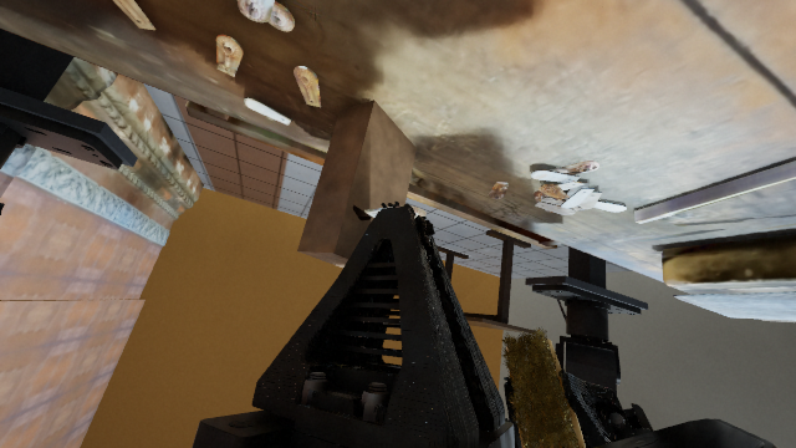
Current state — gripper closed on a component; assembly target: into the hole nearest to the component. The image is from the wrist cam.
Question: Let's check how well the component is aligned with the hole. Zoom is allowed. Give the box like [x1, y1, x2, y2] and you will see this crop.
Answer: [280, 130, 440, 290]
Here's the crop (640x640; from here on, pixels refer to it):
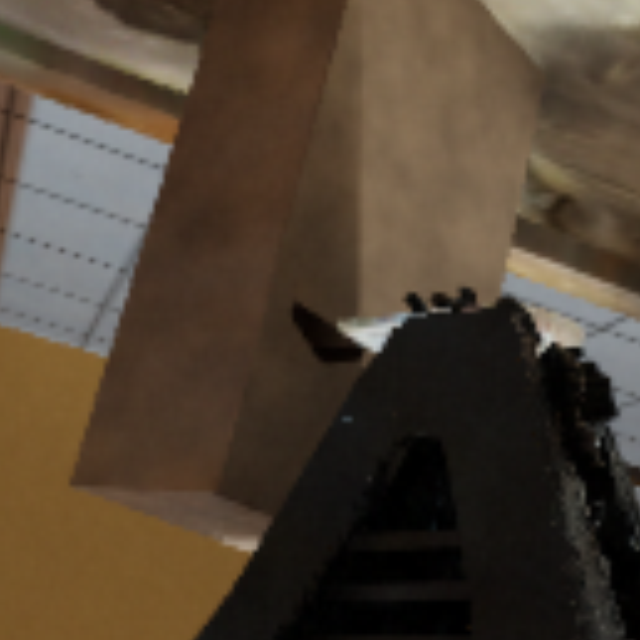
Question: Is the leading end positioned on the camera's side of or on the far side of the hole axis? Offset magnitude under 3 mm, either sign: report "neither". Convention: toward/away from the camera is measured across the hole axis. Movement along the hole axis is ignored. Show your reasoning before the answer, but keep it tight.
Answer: Leading end at (359, 339), hole at (326, 342)
Gap along the axis ≈ 12.5 mm
Pushed straight in, it lands at (279, 343)
Its miss has a component of 47.5 px towards the camera
Scale that way ≈ 5.54 px/mm
Offset = 47.5 / 5.54 = 8.6 mm
Answer: Camera's side
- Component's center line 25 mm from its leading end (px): (550, 331)
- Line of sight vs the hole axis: 49°
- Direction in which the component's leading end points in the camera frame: [-0.83, 0.02, 0.56]
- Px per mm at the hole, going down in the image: 8.0
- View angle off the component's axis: 51°
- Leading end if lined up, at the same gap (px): (405, 338)
